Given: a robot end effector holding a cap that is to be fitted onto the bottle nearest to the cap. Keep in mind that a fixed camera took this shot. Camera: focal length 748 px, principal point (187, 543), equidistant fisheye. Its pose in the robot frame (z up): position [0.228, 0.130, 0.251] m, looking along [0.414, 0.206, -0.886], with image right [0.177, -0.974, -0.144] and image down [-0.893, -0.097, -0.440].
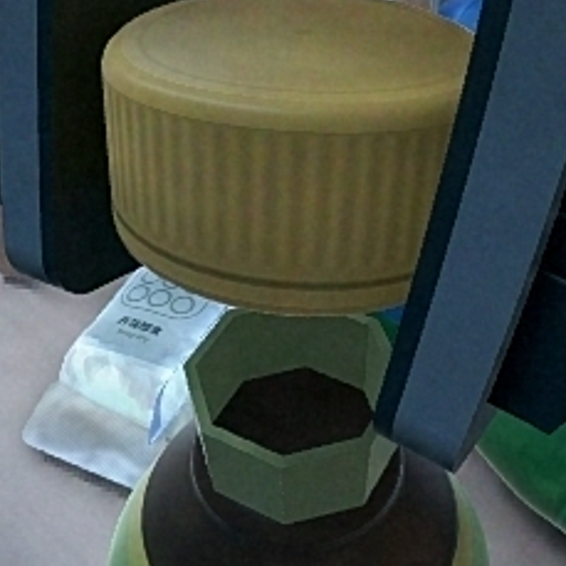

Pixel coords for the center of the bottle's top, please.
(293, 371)

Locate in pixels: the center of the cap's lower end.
(299, 208)

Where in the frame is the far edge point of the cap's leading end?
(292, 129)

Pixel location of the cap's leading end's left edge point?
(117, 209)

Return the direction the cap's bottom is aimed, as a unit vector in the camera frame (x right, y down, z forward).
[0.07, 0.54, 0.84]

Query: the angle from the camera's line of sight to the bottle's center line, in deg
39.2

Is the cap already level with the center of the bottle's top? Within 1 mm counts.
no

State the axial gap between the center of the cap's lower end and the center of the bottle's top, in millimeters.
26

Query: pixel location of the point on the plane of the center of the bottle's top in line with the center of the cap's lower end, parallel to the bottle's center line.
(306, 391)

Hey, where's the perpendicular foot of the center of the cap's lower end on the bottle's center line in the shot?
(283, 188)

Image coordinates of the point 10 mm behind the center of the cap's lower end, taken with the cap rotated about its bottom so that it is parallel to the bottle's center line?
(294, 111)

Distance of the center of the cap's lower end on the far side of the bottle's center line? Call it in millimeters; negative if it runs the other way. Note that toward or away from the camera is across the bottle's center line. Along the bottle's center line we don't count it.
-3

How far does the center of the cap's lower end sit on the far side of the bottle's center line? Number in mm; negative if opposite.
-3

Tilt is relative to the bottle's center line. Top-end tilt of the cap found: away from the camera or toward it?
The top end is tilted 6.4° away from the camera.

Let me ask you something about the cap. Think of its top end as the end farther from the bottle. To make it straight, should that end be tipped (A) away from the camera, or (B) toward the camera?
B

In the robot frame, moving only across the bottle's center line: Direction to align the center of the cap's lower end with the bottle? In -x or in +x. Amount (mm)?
3 mm +x

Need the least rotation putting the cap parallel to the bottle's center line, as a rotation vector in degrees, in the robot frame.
[-3, -7, 0]

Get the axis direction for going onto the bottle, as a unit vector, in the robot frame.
[0.00, 0.00, -1.00]

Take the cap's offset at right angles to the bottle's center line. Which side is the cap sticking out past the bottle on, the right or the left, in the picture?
right

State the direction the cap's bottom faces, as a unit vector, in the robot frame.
[-0.12, 0.06, -0.99]

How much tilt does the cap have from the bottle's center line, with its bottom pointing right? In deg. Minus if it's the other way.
-4.0

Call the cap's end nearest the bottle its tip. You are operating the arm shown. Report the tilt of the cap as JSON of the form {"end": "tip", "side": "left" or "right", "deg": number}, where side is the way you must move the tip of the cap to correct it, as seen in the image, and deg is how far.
{"end": "tip", "side": "right", "deg": 4.0}
